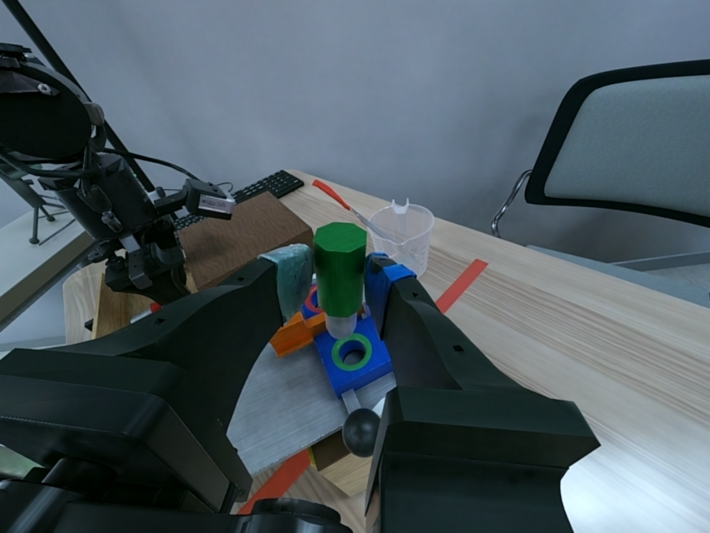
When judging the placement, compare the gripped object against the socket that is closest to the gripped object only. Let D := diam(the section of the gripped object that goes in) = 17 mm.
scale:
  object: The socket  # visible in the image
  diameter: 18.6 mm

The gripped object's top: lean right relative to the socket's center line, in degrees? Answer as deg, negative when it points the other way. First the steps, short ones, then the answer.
Bottom at (341, 328)
50 mm back along its center line: (340, 260)
If it were straight, that would be at (318, 265)
The difference has a component of 23.3 px right
At about 2.23 px/mm, that's 23.3 / 2.23 = 10.4 mm
Its top leans asin(10.4 / 50) = 12° that way, so its bottom points left
So: +12
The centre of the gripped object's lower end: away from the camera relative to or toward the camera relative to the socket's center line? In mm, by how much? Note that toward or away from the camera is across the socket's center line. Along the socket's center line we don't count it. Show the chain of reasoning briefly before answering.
Bottom at (341, 328), socket at (351, 350)
Gap along the axis ≈ 32.2 mm
Pushed straight in, it lands at (351, 356)
Its miss has a component of 5.2 px toward the camera
Scale that way ≈ 1.37 px/mm
Offset = 5.2 / 1.37 = 3.8 mm
So: 3.8 mm toward
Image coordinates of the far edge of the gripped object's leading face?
(337, 318)
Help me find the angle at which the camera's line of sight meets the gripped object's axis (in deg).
37
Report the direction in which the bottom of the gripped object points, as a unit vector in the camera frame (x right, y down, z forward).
[-0.03, 0.77, 0.64]
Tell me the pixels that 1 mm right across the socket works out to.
1.5
